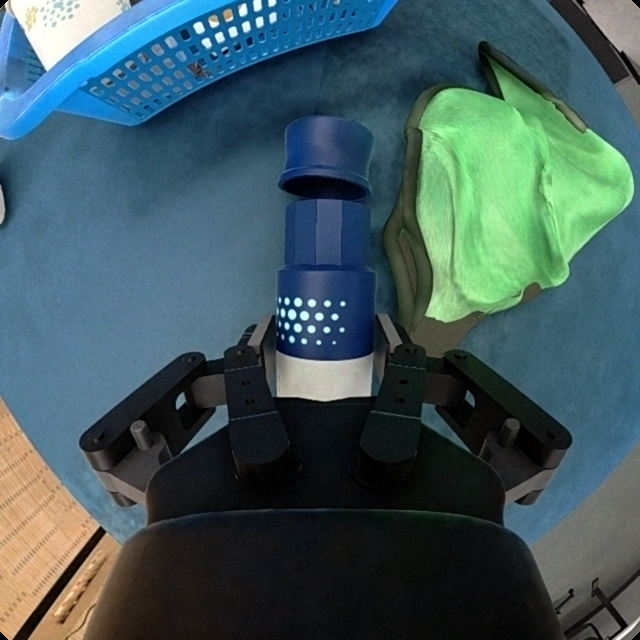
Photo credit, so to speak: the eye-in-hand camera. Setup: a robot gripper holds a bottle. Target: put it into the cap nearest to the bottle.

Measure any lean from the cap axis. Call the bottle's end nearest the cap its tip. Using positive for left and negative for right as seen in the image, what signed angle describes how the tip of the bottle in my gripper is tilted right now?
4°
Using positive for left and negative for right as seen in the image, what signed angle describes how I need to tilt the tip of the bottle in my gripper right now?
-4°
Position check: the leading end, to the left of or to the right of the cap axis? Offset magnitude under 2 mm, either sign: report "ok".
Right
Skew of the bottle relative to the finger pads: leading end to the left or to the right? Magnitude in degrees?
Right, 2°
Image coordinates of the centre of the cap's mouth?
[324, 190]
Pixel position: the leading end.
[327, 208]
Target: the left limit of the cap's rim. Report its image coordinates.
[282, 187]
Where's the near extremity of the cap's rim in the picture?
[325, 177]
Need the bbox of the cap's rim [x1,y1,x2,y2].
[282, 177, 366, 200]
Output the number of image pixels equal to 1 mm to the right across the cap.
2.0
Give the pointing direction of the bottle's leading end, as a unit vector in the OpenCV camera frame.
[0.02, -0.99, -0.15]
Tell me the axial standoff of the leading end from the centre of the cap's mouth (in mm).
10.8 mm
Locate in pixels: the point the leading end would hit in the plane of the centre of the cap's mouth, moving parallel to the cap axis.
[329, 188]
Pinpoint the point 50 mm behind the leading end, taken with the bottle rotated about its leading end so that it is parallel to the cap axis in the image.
[318, 309]
